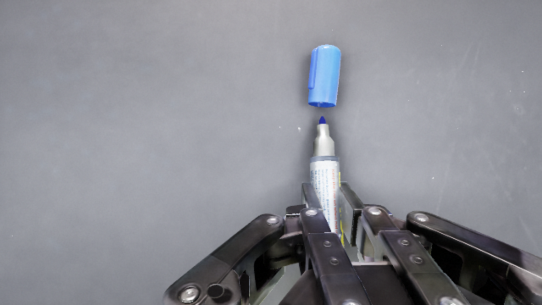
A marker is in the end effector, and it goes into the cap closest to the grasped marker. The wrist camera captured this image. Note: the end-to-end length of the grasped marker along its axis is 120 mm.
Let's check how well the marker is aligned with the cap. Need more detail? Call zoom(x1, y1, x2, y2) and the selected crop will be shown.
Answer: zoom(280, 60, 380, 160)
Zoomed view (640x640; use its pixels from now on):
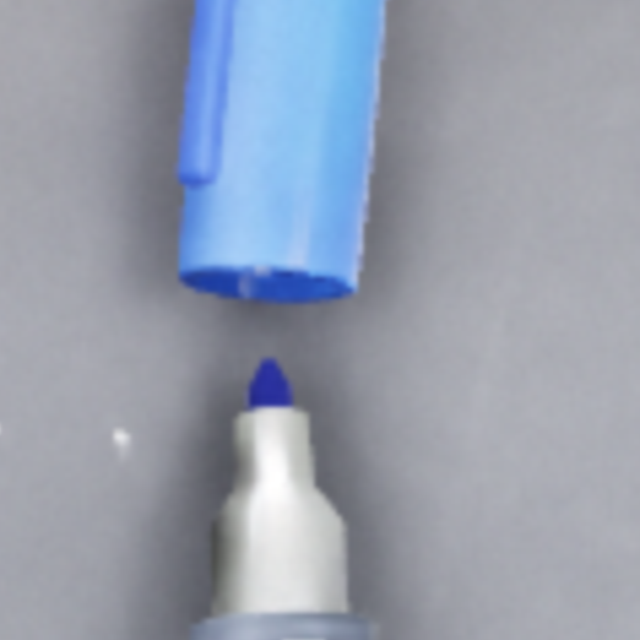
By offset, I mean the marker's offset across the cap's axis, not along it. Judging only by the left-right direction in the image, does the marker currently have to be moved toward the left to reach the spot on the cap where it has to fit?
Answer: Yes
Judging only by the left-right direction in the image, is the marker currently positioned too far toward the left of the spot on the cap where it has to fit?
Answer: No
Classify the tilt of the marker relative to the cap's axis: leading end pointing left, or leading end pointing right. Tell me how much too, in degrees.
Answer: Left, 8°
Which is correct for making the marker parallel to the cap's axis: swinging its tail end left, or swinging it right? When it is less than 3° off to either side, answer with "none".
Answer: Left
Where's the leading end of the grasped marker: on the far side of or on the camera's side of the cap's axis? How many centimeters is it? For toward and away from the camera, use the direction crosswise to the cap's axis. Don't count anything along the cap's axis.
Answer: Hard to tell from this view: probably between 0.00 cm and 1.30 cm to the far side. A closer look or another angle would help.
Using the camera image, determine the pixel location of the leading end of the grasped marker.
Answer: [267, 359]
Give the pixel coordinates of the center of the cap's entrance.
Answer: [266, 285]
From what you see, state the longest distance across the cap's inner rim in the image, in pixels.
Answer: 135 px
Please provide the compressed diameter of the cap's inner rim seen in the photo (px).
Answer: 25 px
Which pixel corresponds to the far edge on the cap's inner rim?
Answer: [265, 297]
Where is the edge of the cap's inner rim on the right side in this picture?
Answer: [334, 290]
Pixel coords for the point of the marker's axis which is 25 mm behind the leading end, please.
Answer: [279, 603]
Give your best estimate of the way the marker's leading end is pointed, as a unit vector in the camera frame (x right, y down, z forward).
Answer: [-0.01, -0.98, 0.21]
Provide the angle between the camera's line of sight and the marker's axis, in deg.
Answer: 71°
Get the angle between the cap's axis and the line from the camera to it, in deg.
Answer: 79°
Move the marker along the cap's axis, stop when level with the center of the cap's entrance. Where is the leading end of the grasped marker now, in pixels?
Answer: [274, 290]
